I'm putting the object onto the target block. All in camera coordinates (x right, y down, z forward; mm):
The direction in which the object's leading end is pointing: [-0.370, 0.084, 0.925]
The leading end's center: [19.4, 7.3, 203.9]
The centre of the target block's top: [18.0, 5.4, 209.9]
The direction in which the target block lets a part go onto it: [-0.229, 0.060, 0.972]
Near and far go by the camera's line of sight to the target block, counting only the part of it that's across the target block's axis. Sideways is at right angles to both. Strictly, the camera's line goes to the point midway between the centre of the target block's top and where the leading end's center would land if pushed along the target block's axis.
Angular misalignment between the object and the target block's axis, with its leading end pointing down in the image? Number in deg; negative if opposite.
0.7

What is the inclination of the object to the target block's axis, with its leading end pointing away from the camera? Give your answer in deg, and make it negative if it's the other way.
-8.6

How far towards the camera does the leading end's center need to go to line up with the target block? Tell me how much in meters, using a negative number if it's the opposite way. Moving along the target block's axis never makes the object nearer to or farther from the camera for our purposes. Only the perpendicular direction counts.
0.000

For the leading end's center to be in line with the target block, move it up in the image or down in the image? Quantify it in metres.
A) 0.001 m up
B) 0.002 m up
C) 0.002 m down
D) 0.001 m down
B
